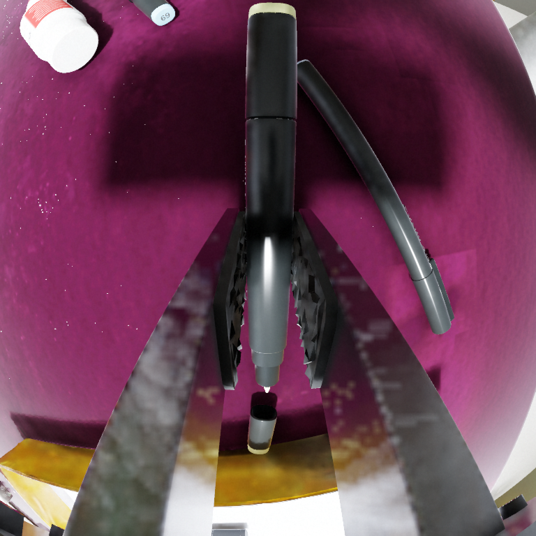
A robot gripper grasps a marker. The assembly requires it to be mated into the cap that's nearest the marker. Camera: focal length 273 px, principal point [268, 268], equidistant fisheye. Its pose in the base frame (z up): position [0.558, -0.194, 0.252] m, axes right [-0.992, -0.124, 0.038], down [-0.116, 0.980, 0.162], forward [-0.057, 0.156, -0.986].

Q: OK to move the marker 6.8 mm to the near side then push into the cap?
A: Not yet. That move goes the wrong way. Tilt the marker's rear end 5° right and 15° to the far side, pivoting on its leading end. Shift the marker 6.8 mm to the far side. Then slide it straight in.

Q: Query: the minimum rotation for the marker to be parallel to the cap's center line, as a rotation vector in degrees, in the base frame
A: [14, 0, -7]

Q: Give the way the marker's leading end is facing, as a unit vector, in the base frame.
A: [-0.12, 0.96, -0.24]

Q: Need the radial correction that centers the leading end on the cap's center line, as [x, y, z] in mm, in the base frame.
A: [-0.9, 0.0, -6.7]

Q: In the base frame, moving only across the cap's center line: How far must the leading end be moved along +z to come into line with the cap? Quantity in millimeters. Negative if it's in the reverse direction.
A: -6.7
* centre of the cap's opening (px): [263, 411]
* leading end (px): [266, 391]
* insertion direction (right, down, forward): [-0.12, 0.98, 0.16]
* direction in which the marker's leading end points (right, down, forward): [-0.01, 0.92, 0.39]
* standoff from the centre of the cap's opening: 17.4 mm
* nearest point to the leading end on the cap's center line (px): [268, 384]
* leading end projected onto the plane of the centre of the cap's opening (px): [262, 420]
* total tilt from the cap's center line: 16°
